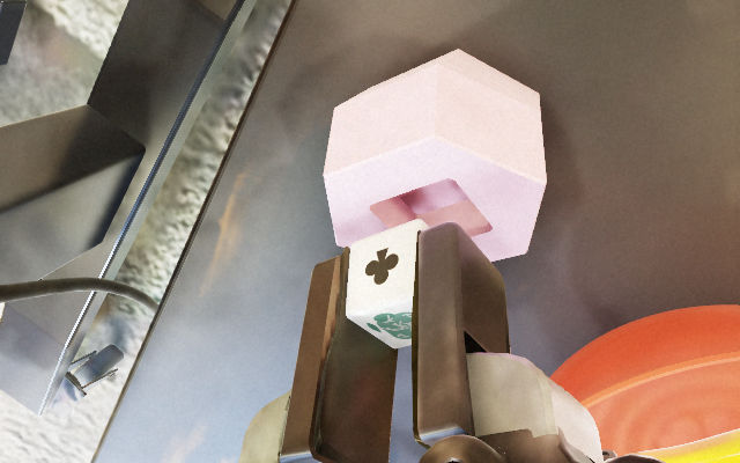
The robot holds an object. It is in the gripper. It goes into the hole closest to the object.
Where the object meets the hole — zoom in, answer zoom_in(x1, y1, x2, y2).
zoom_in(260, 110, 580, 430)
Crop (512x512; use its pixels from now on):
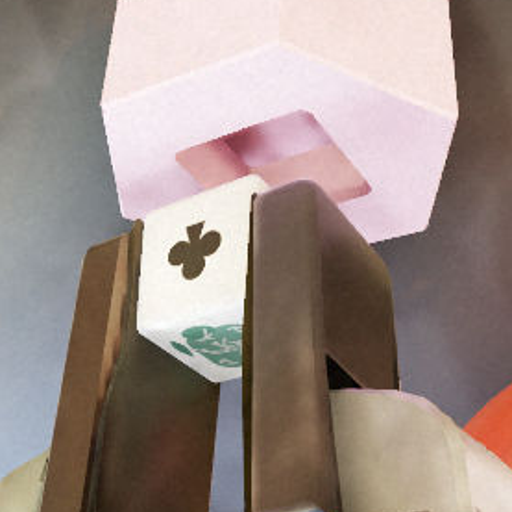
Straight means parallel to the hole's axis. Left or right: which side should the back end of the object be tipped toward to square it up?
Left
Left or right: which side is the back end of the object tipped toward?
Right
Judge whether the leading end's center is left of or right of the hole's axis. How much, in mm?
left, 4.3 mm
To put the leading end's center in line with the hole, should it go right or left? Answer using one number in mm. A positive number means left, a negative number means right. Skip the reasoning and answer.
-4.3
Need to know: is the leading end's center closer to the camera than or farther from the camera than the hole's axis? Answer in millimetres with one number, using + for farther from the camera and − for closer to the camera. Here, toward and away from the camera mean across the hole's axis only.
+1.8
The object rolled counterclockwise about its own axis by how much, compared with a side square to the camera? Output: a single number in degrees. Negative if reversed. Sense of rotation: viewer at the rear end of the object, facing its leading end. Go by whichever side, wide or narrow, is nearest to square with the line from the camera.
+33
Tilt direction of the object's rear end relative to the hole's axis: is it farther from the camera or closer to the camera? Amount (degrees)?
closer, 1°
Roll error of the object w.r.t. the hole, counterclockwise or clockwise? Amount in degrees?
counterclockwise, 2°
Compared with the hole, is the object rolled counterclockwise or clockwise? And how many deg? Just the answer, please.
counterclockwise, 2°
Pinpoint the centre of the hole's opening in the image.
(273, 173)
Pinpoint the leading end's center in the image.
(234, 223)
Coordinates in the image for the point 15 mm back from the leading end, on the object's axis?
(231, 338)
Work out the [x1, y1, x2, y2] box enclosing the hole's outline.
[167, 107, 377, 228]
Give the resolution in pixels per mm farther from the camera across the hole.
4.8
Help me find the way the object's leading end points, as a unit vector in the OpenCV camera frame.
[0.06, -0.82, 0.56]
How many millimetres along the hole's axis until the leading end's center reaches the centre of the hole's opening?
6.2 mm
